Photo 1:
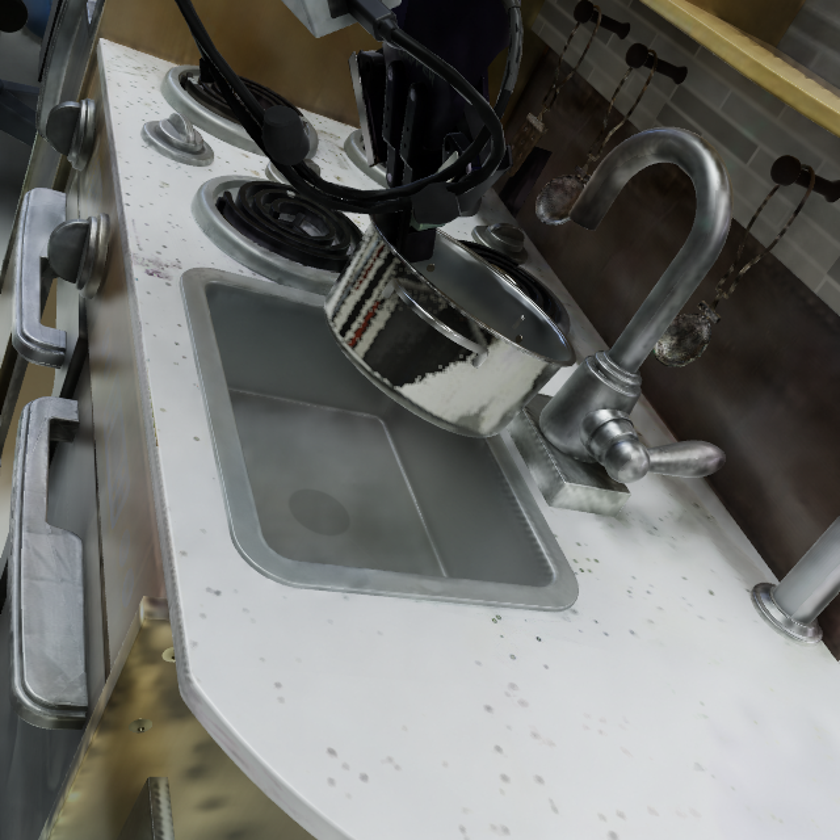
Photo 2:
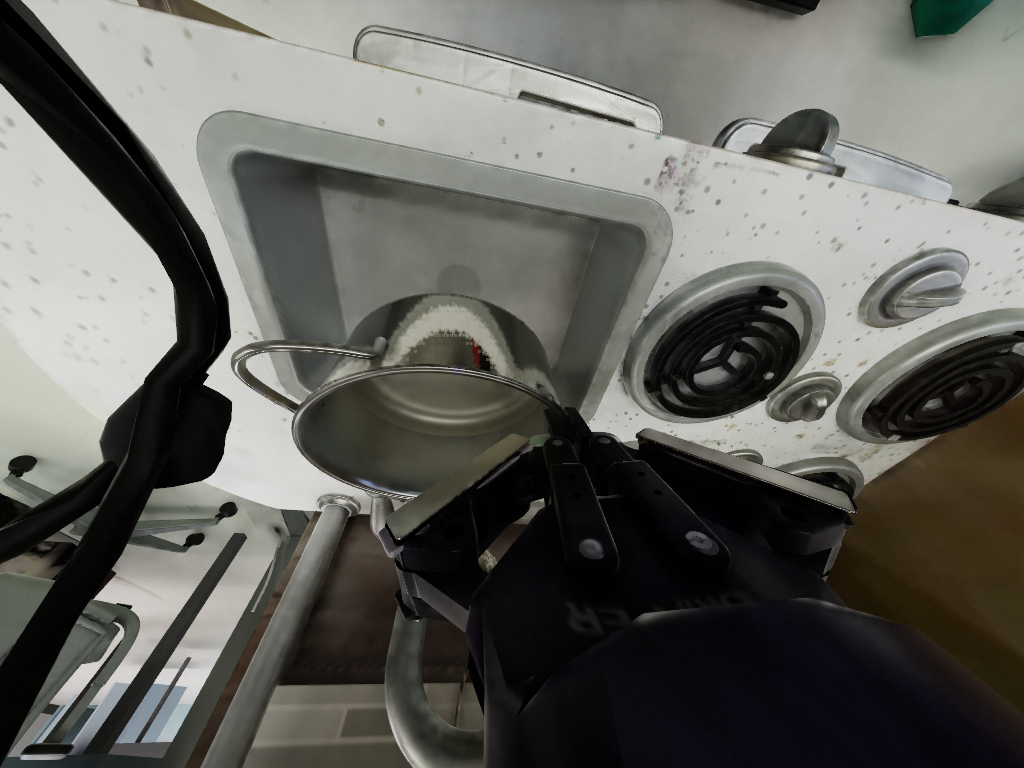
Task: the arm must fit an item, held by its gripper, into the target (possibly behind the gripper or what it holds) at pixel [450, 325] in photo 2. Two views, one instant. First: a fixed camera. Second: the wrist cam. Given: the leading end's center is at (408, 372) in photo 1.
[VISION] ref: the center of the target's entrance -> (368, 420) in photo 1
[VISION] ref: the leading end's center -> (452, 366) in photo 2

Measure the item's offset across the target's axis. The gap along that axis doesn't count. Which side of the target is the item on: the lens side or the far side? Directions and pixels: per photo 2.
the far side

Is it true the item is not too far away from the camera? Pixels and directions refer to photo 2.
No

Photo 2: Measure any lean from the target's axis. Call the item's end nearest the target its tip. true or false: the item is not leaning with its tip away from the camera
true

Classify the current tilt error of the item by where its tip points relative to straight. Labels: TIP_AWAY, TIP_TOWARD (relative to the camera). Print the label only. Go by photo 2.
TIP_TOWARD

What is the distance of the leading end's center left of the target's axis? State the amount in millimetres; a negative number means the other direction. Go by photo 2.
-7.7

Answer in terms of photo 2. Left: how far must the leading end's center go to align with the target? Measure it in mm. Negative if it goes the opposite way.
7.7

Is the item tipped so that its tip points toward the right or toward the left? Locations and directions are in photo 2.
Its tip points toward the left.

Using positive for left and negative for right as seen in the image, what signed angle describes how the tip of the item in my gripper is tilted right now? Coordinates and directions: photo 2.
5°

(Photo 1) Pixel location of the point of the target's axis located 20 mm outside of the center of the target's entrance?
(383, 391)

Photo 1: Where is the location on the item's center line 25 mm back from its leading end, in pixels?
(435, 336)

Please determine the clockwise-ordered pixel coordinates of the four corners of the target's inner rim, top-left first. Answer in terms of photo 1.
(200, 275), (432, 333), (564, 589), (268, 557)

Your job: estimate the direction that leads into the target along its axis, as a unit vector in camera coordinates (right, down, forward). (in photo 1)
[-0.43, 0.76, 0.49]

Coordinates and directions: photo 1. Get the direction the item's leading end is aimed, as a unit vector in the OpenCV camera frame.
[-0.57, 0.74, 0.34]

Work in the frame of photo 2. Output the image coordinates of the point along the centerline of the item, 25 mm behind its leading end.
(449, 398)

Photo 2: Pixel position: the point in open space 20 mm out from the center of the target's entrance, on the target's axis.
(446, 340)

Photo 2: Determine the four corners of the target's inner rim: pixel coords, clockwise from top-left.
(219, 143), (656, 228), (574, 423), (301, 395)

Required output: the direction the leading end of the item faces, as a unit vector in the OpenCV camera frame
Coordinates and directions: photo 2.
[-0.05, -0.76, 0.64]

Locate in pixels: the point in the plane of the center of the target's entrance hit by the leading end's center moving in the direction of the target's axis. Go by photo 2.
(458, 341)

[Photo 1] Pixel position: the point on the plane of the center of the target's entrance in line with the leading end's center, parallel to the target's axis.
(384, 416)
